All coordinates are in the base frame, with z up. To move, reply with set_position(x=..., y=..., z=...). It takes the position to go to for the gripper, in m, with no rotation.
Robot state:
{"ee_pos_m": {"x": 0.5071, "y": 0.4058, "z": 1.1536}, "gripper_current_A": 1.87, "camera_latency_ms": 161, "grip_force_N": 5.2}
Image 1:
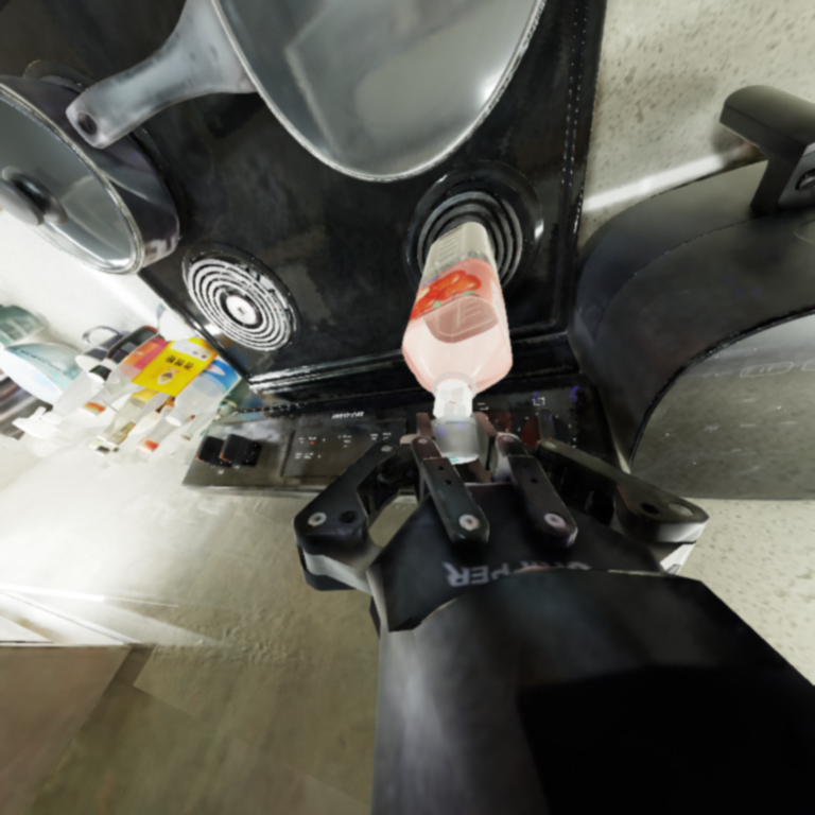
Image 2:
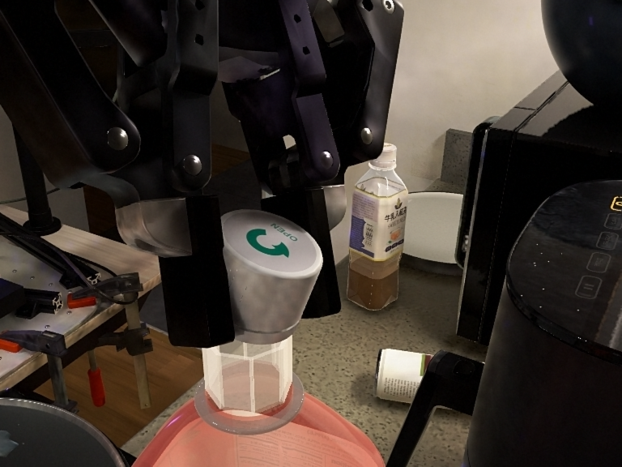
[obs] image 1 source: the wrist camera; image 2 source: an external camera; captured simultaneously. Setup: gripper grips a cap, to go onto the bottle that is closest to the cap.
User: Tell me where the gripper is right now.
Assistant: {"x": 0.5071, "y": 0.4058, "z": 1.1536}

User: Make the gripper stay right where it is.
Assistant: set_position(x=0.5071, y=0.4058, z=1.1536)

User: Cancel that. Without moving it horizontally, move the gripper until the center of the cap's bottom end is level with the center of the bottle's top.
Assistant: set_position(x=0.5071, y=0.4058, z=1.1442)

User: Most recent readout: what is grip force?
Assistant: 5.2 N
